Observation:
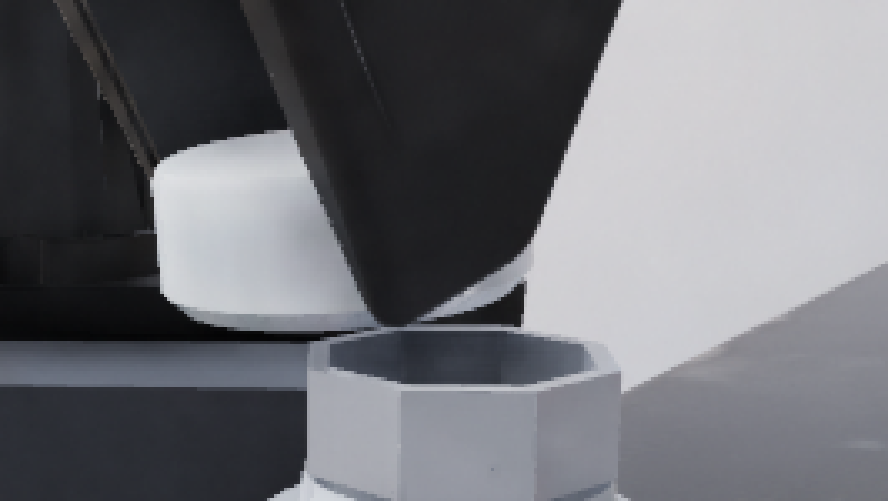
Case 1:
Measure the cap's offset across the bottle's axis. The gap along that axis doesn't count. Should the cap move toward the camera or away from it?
toward
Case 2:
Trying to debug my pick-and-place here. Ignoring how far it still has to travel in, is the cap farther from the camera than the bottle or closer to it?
Farther
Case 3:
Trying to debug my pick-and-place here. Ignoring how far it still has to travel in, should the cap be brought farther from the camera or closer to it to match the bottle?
Closer
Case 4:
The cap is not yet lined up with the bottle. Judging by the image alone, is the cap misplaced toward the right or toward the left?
Toward the left
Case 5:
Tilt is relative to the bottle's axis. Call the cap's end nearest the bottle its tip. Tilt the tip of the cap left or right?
Left
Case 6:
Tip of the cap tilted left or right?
Right
